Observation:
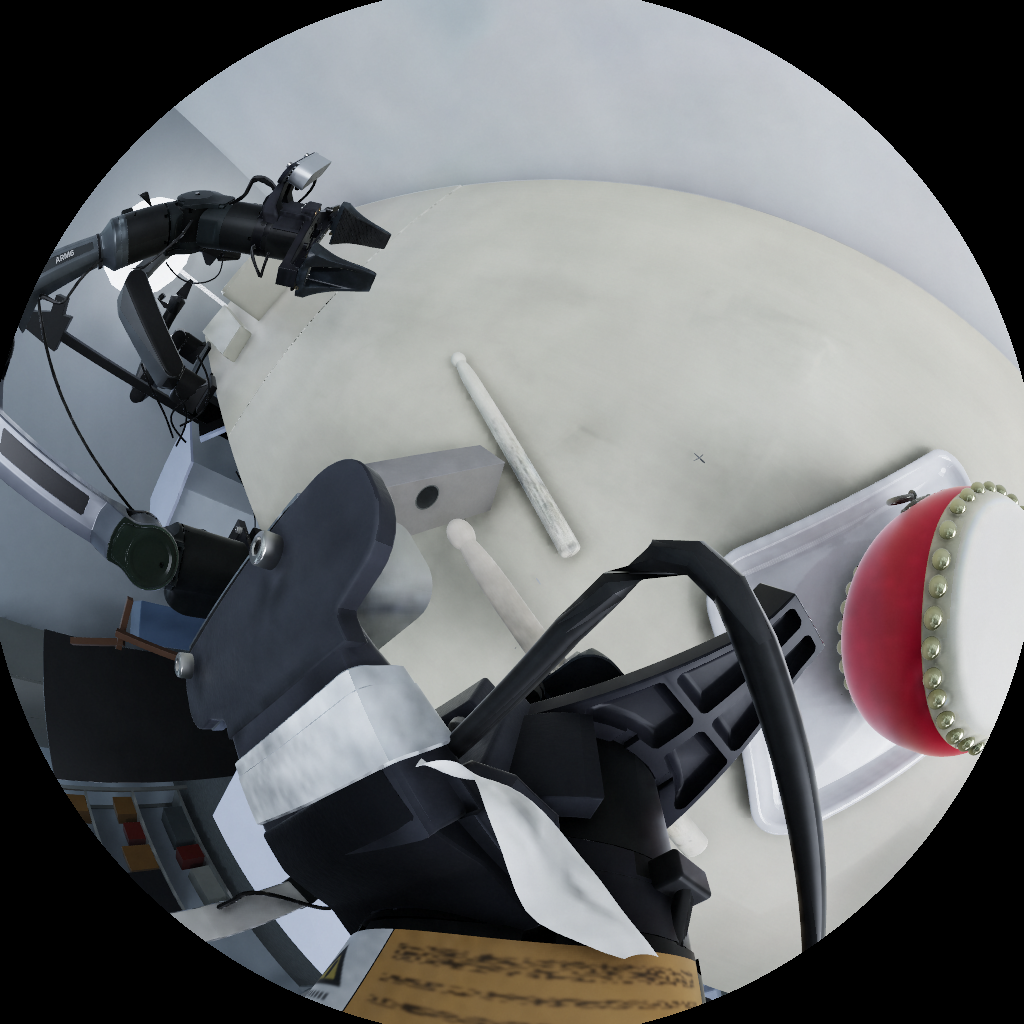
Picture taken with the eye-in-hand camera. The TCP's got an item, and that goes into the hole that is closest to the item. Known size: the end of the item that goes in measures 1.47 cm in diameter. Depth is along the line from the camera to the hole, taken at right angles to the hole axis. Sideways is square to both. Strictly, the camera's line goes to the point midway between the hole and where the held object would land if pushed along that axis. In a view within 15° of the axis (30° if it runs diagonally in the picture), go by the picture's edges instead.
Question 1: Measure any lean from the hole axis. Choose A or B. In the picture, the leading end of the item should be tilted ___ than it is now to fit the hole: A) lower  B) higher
A
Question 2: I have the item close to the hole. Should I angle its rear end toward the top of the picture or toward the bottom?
Top
